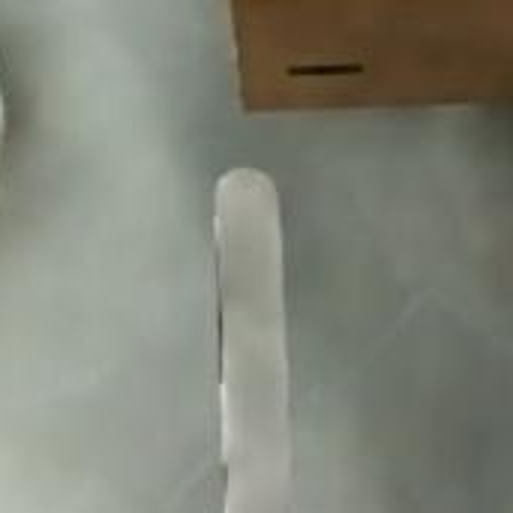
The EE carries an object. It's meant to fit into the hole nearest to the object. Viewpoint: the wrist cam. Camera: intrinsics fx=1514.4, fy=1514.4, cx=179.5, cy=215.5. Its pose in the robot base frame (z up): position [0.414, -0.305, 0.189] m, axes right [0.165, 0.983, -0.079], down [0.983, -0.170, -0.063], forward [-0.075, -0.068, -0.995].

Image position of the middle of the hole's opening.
(325, 70)

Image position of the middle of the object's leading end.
(245, 169)

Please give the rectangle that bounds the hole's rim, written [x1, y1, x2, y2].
[287, 64, 363, 76]

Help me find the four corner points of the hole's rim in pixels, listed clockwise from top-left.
(287, 67), (363, 64), (362, 73), (287, 76)

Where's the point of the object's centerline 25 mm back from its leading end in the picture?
(256, 423)

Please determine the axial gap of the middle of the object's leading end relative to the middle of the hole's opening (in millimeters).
10 mm

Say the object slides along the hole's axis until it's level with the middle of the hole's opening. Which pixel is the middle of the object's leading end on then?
(242, 74)

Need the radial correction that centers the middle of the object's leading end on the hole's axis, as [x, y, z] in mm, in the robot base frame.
[1.1, 8.1, 0.1]

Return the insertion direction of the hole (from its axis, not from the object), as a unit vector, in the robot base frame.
[-0.97, 0.13, -0.22]

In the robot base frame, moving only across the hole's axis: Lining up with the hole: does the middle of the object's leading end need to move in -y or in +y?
+y

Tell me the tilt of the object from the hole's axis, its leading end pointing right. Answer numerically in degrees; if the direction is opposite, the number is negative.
-1

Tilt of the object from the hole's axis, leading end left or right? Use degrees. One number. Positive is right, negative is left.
-1

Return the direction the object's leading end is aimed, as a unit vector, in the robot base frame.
[-0.97, 0.12, -0.23]

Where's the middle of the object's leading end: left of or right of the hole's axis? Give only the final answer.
Left

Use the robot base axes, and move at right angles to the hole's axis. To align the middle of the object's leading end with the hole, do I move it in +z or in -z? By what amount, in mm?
0 mm
